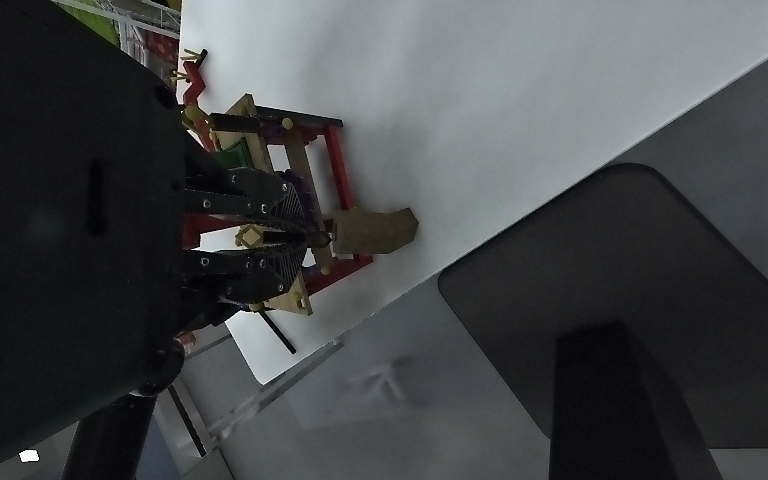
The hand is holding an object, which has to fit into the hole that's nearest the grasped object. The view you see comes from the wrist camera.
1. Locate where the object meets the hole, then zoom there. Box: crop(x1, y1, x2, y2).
crop(260, 190, 360, 290)
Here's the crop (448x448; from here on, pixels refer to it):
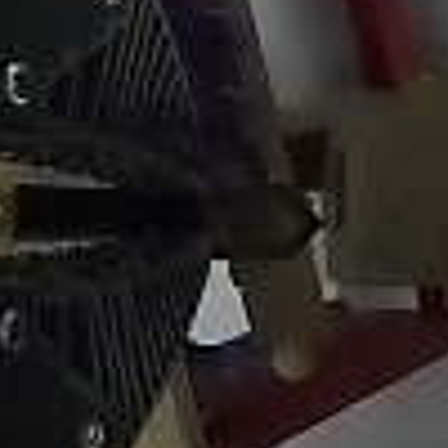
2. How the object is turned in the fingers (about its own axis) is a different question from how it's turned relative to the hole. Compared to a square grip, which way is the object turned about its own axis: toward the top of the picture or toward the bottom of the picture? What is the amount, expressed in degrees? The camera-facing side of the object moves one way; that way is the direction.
Hard to tell from this view: somewhere between 19° up and 9° down. I'd look again from closer, or from another side.
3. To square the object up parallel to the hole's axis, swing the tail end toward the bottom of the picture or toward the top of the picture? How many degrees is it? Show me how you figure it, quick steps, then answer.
Leading end at (322, 224)
50 mm back along its center line: (51, 214)
If it were straight, that would be at (49, 219)
The difference has a component of 5.3 px toward the top of the picture
At about 5.54 px/mm, that's 5.3 / 5.54 = 1.0 mm
Its tail end leans asin(1.0 / 50) = 1° that way, so its leading end points toward the bottom of the picture
So: 1° down
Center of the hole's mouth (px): (340, 190)
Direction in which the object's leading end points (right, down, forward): [0.85, 0.03, 0.53]
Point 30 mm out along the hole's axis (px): (183, 185)
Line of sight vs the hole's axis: 78°
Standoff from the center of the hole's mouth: 3.2 mm
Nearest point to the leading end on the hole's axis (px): (324, 189)
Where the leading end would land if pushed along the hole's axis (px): (338, 224)
